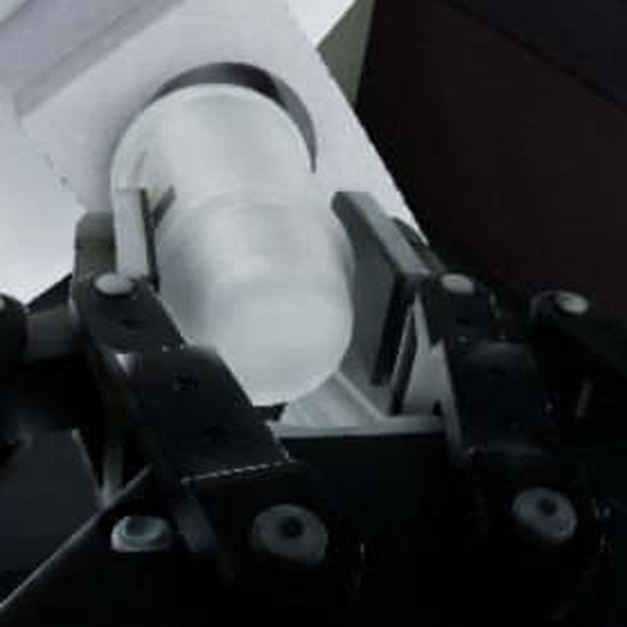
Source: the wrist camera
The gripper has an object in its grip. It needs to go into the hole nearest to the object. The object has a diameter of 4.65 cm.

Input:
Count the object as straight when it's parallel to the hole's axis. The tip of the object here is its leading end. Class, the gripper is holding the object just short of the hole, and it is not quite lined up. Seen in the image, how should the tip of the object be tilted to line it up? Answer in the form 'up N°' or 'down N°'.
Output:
down 4°
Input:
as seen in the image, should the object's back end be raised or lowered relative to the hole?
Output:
it should be raised.
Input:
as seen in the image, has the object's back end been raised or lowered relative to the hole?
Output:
it's been lowered.
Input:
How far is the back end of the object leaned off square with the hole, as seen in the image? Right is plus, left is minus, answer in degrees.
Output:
-6°
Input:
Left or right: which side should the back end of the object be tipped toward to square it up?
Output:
Right
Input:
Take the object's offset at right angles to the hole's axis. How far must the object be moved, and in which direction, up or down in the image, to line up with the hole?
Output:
2.5 mm up
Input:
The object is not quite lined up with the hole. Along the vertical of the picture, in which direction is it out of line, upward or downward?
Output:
Downward
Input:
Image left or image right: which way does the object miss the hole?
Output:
Image left
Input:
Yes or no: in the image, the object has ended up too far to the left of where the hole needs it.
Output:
Yes
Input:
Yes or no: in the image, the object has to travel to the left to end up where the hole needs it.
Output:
No
